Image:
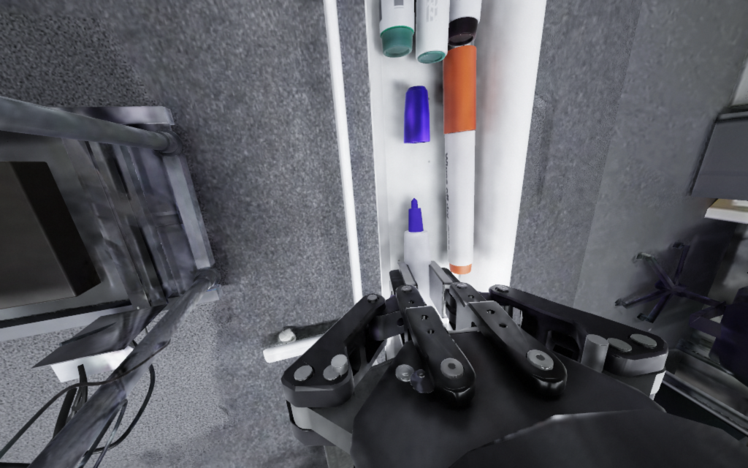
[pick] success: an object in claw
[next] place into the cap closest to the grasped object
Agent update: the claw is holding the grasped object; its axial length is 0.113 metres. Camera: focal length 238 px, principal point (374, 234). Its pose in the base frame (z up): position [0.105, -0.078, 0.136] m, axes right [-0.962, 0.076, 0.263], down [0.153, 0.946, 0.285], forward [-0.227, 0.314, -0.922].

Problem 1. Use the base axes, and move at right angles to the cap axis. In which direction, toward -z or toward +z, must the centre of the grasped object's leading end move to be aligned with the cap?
+z
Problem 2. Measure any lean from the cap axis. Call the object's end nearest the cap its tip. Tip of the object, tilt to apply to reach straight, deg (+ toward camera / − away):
8.3°
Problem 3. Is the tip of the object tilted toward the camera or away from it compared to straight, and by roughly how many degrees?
Away from the camera, 8.3°
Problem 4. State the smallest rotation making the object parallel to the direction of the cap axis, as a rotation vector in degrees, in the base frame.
[-9, 0, 1]
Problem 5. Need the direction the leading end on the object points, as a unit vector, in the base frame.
[-0.03, -0.99, -0.15]
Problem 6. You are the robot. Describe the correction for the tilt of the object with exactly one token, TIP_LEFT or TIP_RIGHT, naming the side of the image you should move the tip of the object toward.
TIP_RIGHT
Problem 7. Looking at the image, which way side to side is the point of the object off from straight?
Left
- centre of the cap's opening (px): (416, 142)
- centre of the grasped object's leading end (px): (414, 197)
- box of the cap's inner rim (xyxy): [406, 141, 426, 143]
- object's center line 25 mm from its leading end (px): (416, 235)
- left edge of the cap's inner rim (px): (406, 143)
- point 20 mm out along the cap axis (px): (416, 177)
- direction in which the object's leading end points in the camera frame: [-0.08, -0.98, -0.16]
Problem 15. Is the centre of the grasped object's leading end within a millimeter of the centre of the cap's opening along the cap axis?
no
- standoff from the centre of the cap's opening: 33 mm
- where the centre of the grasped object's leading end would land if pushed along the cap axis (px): (413, 143)
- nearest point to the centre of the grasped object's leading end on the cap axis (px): (417, 198)
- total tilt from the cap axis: 8.7 degrees
